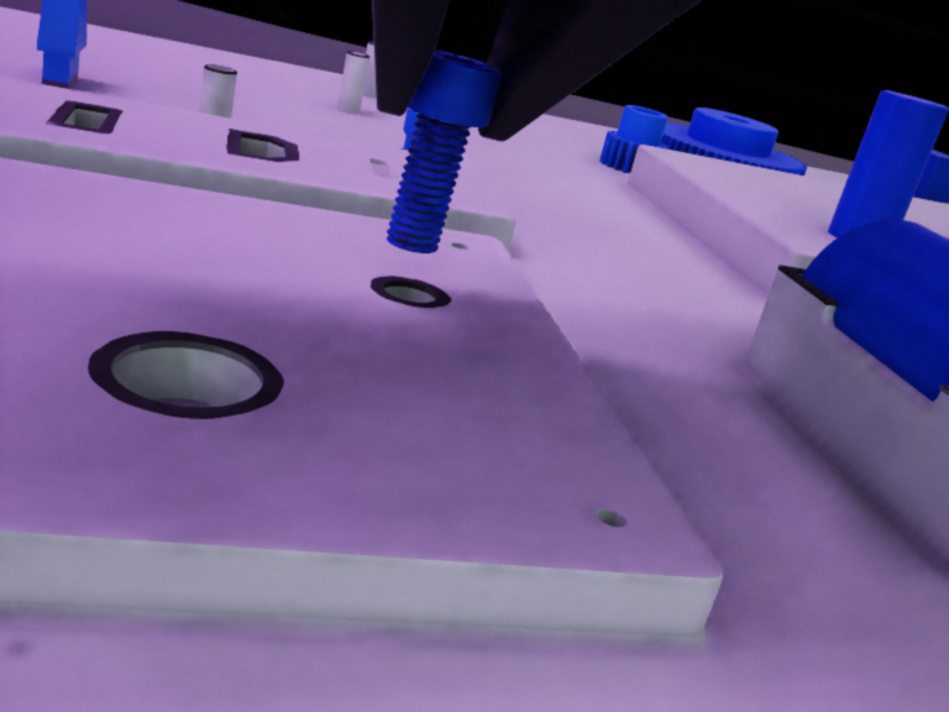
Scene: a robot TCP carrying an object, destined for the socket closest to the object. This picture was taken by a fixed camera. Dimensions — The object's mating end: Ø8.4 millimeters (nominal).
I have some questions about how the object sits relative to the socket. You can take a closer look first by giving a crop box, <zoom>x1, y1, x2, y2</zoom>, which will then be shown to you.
<zoom>250, 0, 630, 380</zoom>
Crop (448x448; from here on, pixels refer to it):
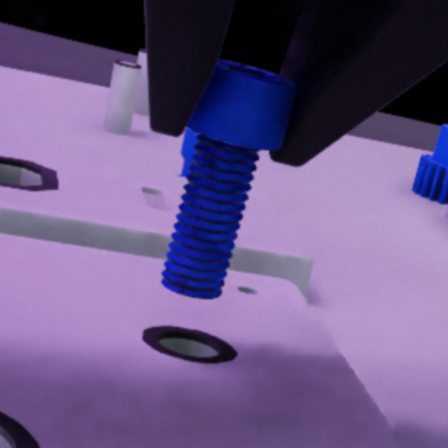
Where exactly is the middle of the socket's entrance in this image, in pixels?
(189, 344)
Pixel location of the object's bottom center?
(190, 287)
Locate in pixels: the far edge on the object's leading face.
(192, 279)
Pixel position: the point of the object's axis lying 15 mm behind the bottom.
(217, 175)
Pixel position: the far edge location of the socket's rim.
(191, 333)
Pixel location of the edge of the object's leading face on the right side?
(221, 295)
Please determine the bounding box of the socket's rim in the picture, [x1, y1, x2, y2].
[157, 331, 221, 357]
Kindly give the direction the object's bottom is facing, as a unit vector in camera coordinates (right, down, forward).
[-0.25, 0.90, 0.37]
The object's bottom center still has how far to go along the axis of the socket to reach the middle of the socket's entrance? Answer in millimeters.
9 mm
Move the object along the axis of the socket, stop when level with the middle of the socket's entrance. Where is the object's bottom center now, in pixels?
(178, 348)
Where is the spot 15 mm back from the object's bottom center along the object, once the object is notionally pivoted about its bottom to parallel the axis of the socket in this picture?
(214, 174)
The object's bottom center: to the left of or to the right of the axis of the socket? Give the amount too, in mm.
1 mm left
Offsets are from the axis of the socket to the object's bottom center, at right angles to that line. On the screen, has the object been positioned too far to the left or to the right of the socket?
It has been positioned too far to the left.
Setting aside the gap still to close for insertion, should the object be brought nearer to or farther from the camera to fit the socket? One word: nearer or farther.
farther
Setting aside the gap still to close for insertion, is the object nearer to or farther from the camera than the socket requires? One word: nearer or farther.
nearer
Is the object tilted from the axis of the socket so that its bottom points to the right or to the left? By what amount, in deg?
2° left
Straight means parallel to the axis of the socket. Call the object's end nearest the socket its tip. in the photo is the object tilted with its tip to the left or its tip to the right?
left
